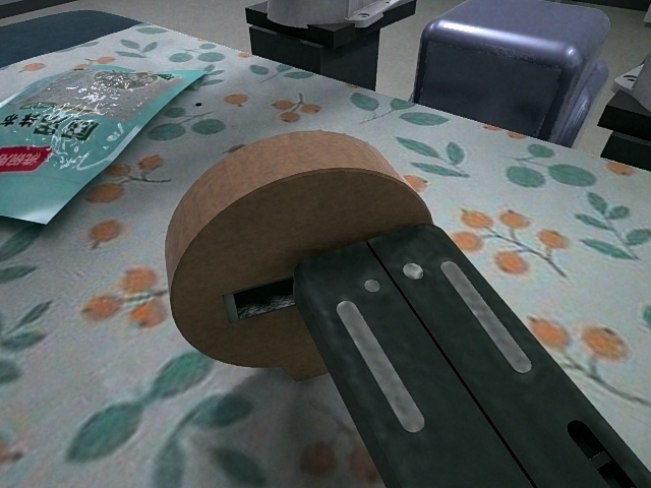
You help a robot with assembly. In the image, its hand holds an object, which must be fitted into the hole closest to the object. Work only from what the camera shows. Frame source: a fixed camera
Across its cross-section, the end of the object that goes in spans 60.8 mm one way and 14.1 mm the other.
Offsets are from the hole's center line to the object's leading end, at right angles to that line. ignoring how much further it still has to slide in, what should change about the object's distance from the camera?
make it farther

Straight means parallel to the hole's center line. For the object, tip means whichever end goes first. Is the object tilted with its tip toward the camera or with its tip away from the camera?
It's tilted 8° with its tip toward the camera.

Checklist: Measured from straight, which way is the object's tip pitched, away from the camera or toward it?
The tip is pitched 8° toward the camera.

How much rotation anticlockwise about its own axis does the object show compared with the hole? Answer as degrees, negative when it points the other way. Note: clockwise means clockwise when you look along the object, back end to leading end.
-2

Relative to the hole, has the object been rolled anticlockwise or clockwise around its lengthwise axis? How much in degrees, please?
clockwise, 2°

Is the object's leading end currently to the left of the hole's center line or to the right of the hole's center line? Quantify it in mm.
right, 22.8 mm

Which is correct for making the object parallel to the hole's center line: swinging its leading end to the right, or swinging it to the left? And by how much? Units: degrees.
right, 4°

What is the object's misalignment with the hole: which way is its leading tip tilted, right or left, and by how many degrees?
Left, 4 degrees

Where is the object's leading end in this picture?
(362, 252)

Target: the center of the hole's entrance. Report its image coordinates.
(313, 286)

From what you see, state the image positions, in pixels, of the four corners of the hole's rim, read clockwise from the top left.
(232, 293), (386, 254), (383, 280), (238, 319)

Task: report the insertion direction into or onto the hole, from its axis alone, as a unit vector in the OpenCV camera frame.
[-0.33, -0.64, 0.69]

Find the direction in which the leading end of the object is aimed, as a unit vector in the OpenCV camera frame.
[-0.42, -0.70, 0.58]

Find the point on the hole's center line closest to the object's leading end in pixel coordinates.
(317, 294)

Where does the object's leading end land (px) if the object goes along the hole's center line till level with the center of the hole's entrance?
(358, 244)

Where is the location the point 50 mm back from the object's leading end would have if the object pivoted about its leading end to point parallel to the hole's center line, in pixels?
(428, 363)

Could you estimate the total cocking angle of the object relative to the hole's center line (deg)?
9°
